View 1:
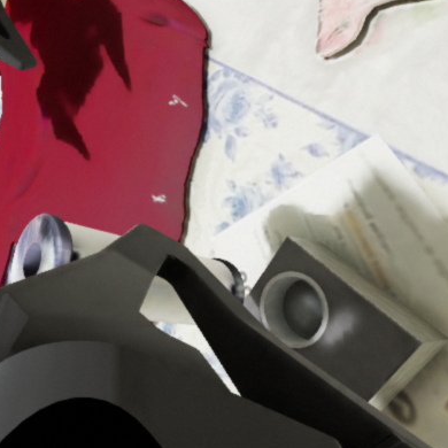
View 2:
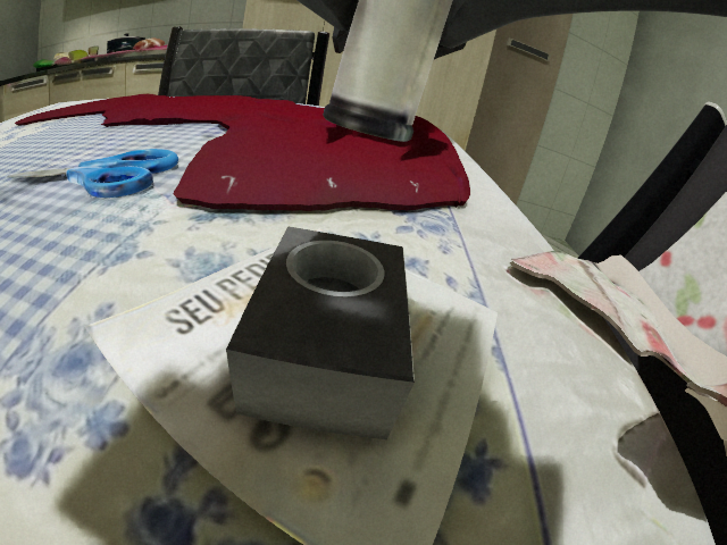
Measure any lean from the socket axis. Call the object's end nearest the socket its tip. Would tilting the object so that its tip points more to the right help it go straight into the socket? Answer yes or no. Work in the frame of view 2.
yes

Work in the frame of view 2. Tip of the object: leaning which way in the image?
Left

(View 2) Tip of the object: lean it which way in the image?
Right

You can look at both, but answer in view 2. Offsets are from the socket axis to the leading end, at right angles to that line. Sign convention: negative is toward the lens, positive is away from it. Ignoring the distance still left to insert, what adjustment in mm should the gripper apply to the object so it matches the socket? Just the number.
-5

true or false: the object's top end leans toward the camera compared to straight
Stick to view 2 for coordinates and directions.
false

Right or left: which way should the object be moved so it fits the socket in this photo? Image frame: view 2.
left
